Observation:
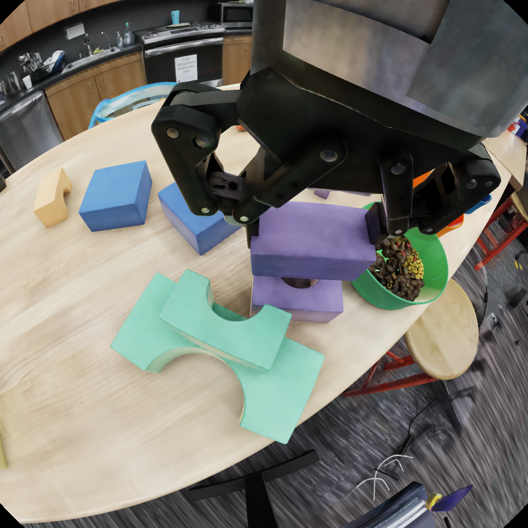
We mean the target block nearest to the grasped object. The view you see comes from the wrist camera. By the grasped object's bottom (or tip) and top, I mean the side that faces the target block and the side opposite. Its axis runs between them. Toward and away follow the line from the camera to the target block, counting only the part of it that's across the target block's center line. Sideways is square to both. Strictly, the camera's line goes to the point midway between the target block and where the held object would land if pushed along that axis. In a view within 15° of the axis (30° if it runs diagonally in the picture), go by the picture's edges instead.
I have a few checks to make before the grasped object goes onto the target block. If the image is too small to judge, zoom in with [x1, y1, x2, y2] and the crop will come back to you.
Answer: [210, 190, 400, 380]
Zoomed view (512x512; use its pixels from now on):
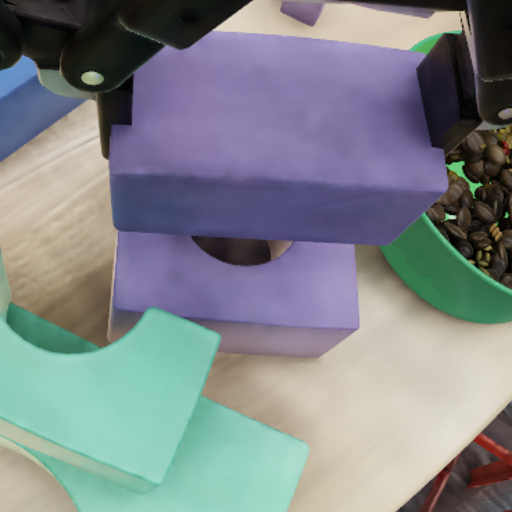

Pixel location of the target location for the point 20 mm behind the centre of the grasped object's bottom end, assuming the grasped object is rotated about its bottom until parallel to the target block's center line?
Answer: (275, 133)

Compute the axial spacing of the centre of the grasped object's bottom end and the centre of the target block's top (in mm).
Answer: 30

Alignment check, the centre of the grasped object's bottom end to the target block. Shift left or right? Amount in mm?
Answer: 0 mm

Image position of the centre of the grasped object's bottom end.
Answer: (257, 173)

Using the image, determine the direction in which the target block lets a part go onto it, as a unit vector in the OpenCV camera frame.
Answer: [-0.10, 0.48, 0.87]

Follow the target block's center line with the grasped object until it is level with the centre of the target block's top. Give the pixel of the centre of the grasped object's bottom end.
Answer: (234, 222)

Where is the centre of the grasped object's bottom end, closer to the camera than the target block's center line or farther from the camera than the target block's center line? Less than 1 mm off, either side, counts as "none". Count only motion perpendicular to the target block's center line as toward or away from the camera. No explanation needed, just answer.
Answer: closer

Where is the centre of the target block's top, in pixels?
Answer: (241, 208)

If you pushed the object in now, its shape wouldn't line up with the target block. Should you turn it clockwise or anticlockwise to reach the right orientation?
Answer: Turn it clockwise.

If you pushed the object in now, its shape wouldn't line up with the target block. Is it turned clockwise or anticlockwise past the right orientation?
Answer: It's turned anticlockwise past it.

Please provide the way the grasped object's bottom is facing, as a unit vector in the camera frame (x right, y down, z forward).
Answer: [-0.04, 0.39, 0.92]

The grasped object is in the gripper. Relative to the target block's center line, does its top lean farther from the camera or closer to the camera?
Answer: closer

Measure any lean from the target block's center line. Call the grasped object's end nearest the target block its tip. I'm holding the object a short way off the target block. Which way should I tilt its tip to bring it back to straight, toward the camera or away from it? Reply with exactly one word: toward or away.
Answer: toward

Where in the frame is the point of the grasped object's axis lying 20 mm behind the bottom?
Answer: (272, 139)

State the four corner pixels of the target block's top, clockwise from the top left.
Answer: (130, 98), (344, 124), (362, 331), (109, 311)

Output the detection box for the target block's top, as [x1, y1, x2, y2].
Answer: [109, 98, 362, 331]
